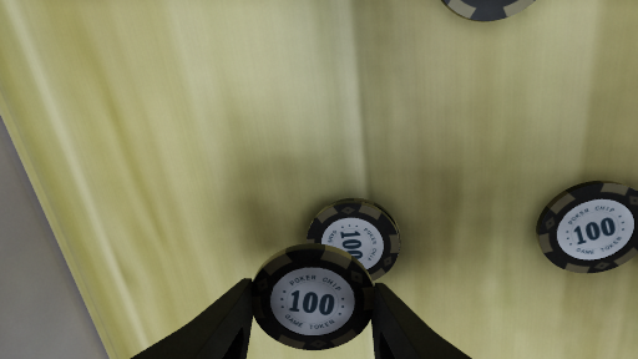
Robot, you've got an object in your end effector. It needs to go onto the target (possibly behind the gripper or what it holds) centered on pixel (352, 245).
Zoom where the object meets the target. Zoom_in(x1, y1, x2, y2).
zoom_in(180, 69, 470, 359)
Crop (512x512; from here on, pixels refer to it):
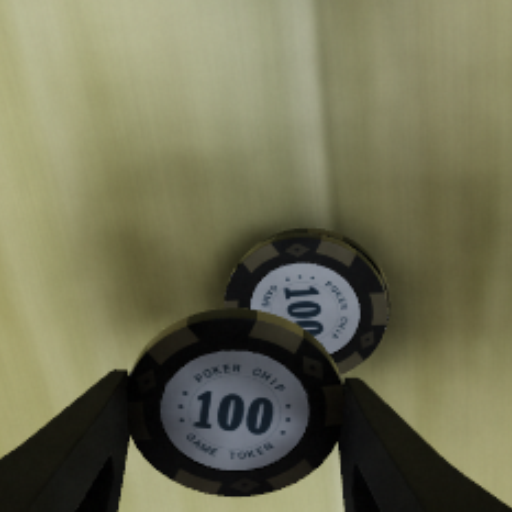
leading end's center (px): (235, 401)
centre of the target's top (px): (304, 312)
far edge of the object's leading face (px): (224, 483)
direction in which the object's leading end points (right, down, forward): [0.01, -0.35, 0.94]
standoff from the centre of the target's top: 38.7 mm
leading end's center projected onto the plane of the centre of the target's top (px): (259, 296)
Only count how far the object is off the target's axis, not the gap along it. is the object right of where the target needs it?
no
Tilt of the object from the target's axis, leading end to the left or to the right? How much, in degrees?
left, 7.3 degrees
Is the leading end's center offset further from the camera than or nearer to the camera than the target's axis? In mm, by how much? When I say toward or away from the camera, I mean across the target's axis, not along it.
nearer, 2.3 mm
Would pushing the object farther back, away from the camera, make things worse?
No
